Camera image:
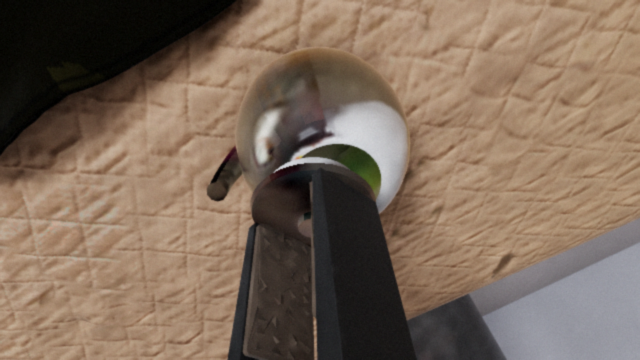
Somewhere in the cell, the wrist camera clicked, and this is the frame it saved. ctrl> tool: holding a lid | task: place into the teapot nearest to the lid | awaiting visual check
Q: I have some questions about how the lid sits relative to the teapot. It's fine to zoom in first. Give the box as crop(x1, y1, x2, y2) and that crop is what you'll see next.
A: crop(140, 20, 400, 280)
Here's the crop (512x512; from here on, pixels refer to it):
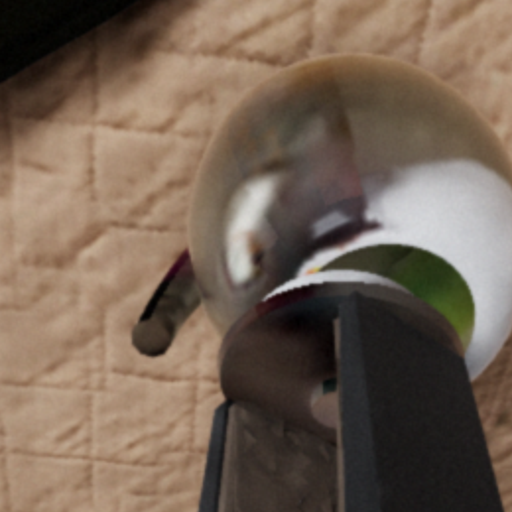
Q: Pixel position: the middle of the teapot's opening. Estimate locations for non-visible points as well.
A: (382, 328)
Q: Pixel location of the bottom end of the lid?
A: (340, 338)
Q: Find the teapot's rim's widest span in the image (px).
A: 189 px
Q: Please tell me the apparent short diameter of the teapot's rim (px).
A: 157 px
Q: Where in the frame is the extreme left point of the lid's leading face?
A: (251, 350)
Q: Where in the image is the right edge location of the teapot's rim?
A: (475, 307)
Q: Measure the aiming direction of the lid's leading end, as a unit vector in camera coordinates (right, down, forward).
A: [-0.04, -0.71, 0.71]
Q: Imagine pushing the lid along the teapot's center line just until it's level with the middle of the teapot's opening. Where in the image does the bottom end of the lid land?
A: (336, 313)
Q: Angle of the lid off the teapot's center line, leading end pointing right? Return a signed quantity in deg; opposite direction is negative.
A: 7
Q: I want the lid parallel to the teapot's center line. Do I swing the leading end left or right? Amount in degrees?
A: Left, 7°
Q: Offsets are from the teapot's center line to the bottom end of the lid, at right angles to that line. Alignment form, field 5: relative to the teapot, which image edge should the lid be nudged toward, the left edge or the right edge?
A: Right edge
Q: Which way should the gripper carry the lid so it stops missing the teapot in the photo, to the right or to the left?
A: It should carry it to the right.
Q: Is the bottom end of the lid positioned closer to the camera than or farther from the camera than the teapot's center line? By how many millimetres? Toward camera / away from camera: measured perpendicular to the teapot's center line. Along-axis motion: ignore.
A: Closer, 6.1 mm
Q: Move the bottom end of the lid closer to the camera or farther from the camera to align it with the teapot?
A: Farther
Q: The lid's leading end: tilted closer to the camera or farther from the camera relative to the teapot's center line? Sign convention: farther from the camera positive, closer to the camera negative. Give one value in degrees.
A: -12
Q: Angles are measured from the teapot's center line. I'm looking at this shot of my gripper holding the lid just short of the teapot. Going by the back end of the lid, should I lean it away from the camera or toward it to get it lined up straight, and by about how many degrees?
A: Toward the camera, 12°
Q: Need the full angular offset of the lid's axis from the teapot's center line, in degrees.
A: 14°
